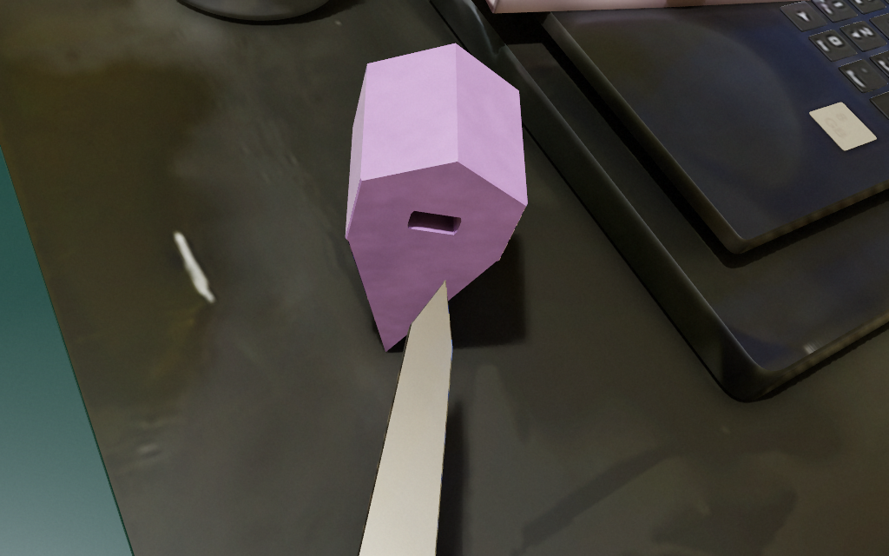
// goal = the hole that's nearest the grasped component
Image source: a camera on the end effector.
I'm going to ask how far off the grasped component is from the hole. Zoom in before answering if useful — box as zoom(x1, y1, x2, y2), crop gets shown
zoom(280, 90, 560, 370)
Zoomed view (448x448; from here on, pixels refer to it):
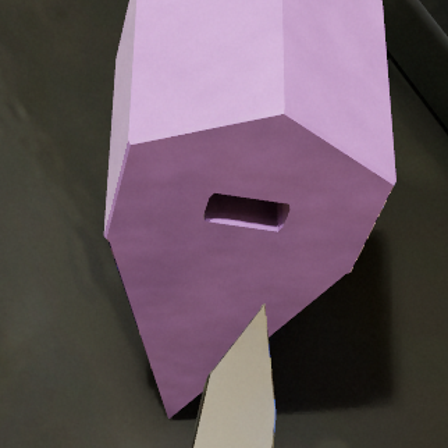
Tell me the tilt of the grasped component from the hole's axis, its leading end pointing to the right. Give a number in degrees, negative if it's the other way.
+11.8
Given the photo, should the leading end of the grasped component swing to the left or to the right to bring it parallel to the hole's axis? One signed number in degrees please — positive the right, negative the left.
-11.8
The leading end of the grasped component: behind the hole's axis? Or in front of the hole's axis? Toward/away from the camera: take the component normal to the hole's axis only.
in front
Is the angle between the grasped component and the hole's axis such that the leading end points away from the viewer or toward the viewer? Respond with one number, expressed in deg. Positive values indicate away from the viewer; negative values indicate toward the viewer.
+0.6
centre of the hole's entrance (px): (246, 212)
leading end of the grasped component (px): (262, 307)
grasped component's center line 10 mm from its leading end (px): (247, 370)
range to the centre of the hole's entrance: 20.7 cm
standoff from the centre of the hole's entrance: 18.5 mm
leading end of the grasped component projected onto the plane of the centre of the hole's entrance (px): (261, 198)
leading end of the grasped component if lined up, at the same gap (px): (246, 321)
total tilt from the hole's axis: 11.8 degrees
